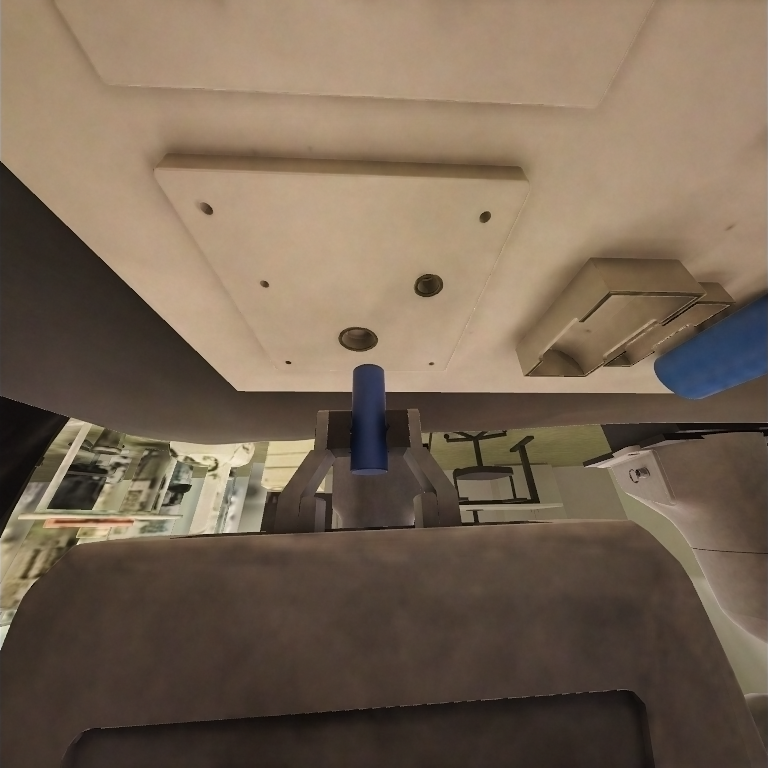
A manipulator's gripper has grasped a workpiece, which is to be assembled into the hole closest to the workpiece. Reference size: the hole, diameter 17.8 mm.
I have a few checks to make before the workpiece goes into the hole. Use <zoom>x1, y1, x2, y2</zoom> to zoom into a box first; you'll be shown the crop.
<zoom>250, 320, 490, 560</zoom>
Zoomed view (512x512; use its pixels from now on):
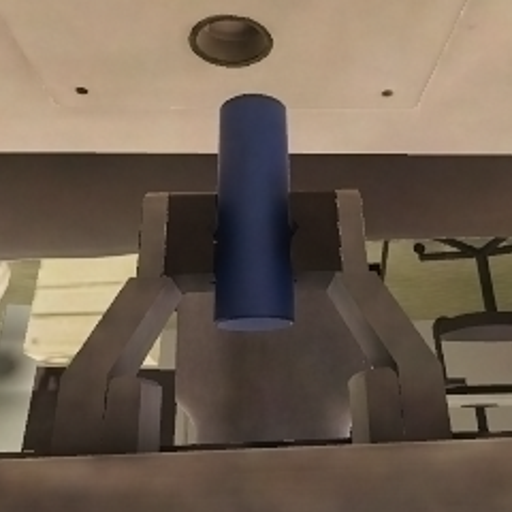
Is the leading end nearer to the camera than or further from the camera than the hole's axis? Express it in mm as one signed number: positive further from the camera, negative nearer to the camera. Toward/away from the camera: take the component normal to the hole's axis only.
-1.9
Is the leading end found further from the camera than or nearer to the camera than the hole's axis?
nearer
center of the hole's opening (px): (231, 43)
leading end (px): (253, 110)
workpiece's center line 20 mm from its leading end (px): (253, 188)
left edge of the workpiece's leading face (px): (219, 109)
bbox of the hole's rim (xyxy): [196, 20, 265, 63]
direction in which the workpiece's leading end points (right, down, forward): [-0.04, -0.88, 0.47]
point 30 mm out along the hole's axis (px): (226, 146)
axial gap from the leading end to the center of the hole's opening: 21.0 mm
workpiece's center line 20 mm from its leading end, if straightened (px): (251, 188)
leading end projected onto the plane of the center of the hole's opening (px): (254, 39)
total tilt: 1°
